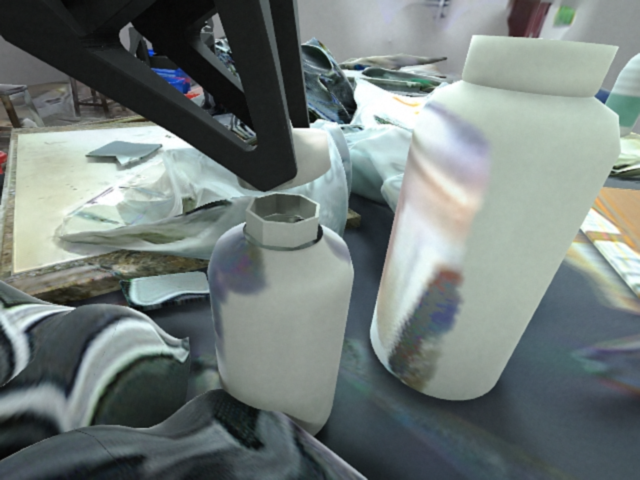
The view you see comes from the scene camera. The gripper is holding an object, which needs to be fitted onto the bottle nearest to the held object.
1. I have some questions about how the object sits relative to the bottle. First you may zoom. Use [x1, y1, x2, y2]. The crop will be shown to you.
[210, 140, 350, 280]
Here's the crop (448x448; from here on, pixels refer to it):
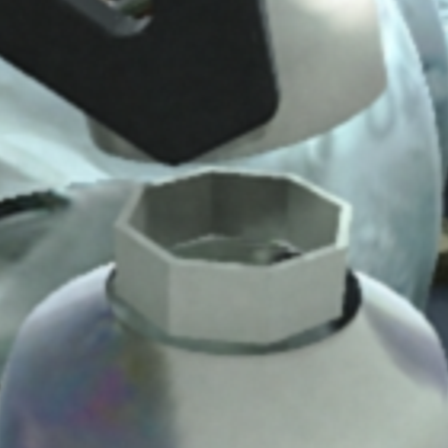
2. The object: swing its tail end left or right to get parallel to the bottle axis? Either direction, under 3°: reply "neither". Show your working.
Leading end at (240, 107)
10 mm back along its center line: (223, 28)
If it were straight, that would be at (242, 27)
The difference has a component of 19.3 px left
At about 8.46 px/mm, that's 19.3 / 8.46 = 2.3 mm
Its tail end leans asin(2.3 / 10) = 13° that way, so its leading end points right
=> Right
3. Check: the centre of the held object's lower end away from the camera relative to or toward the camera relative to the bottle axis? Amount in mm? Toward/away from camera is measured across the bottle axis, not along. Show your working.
Leading end at (240, 107), bottle at (237, 214)
Gap along the axis ≈ 14.3 mm
Pushed straight on, it lands at (238, 212)
Its miss has a component of 1.8 px away from the camera
Scale that way ≈ 3.38 px/mm
Offset = 1.8 / 3.38 = 0.5 mm
=> Away, 0.5 mm
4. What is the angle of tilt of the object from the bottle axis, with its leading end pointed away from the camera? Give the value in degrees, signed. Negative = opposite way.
-2
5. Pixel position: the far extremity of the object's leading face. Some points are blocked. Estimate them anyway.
(242, 64)
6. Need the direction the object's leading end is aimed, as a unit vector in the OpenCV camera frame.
[0.16, 0.85, 0.50]
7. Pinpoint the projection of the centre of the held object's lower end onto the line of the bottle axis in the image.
(239, 109)
